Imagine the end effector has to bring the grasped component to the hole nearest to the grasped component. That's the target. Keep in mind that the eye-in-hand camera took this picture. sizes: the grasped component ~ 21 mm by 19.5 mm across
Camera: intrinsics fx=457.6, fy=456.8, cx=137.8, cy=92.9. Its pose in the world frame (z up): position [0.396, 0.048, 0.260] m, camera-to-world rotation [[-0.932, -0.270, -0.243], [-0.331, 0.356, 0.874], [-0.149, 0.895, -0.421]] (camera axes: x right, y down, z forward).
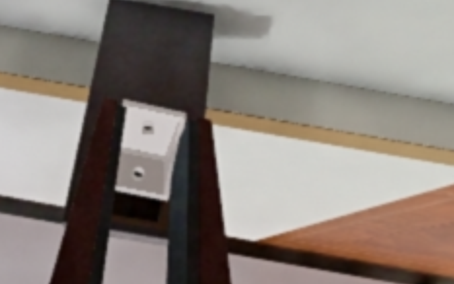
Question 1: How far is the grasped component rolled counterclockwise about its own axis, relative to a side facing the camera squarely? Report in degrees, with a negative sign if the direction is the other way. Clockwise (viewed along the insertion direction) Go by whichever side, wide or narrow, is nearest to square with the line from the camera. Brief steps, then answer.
Across its leading end, its midline runs from [107, 165] to [167, 177]
Square to the camera, that would run from [108, 160] to [166, 182]
So it's rolled about 12° counterclockwise
Answer: 12
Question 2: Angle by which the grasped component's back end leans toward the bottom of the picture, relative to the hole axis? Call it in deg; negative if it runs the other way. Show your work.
Leading end at [137, 171]
20 mm back along its center line: [152, 131]
If it were straight, that would be at [143, 154]
The difference has a component of 25.3 px toward the top of the picture
At about 3.1 px/mm, that's 25.3 / 3.1 = 8.2 mm
Its back end leans asin(8.2 / 20) = 24° that way, so its leading end points toward the bottom of the picture
Answer: -24
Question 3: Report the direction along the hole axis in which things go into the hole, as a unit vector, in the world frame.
[-0.25, 0.97, 0.00]
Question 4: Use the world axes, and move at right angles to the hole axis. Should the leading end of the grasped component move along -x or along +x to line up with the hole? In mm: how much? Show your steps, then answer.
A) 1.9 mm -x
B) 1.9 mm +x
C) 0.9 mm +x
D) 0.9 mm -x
Move right ≈ 1.9 mm, along [-0.96, -0.25, -0.15]
Move toward the bottom of the picture ≈ 0.4 mm, along [-0.14, -0.04, 0.99]
x: 1.9 × -0.96 + 0.4 × -0.14 = -1.9 mm
Answer: A
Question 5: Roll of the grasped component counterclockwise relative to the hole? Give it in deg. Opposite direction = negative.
1
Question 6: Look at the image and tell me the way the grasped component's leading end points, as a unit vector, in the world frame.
[-0.14, 0.89, 0.43]
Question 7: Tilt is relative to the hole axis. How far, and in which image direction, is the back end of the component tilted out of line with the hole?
9° to the right
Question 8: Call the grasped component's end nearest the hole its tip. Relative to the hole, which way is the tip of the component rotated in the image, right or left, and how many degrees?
Left, 9 degrees
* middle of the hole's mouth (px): [136, 190]
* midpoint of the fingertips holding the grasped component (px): [150, 135]
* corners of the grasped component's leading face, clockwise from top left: [110, 144], [167, 156], [167, 200], [104, 188]
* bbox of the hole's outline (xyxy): [103, 160, 167, 222]
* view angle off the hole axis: 13°
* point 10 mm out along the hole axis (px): [138, 185]
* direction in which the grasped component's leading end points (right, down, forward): [-0.23, 0.74, 0.64]
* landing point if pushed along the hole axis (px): [131, 189]
